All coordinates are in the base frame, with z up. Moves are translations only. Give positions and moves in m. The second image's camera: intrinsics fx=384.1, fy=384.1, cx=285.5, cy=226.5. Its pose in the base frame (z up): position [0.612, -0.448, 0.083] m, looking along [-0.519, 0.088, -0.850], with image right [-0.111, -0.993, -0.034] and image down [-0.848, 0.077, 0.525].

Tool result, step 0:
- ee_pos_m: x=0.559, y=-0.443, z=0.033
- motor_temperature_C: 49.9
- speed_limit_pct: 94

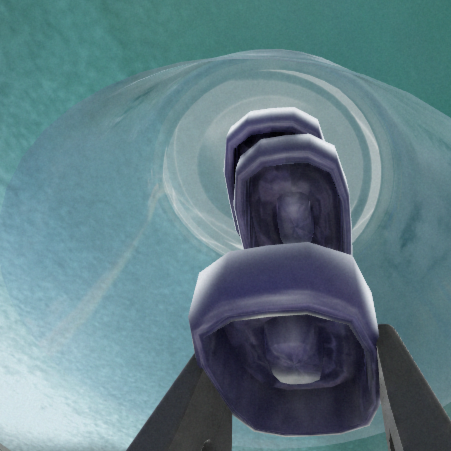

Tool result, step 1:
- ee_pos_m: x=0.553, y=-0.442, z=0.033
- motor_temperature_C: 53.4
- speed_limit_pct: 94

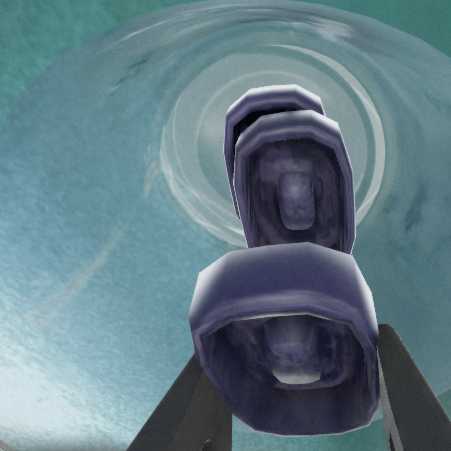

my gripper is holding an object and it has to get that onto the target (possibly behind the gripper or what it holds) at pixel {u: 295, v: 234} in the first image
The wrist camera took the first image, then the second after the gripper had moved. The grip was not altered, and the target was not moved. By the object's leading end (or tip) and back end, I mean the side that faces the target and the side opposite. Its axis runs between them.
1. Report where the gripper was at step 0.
x=0.559, y=-0.443, z=0.033
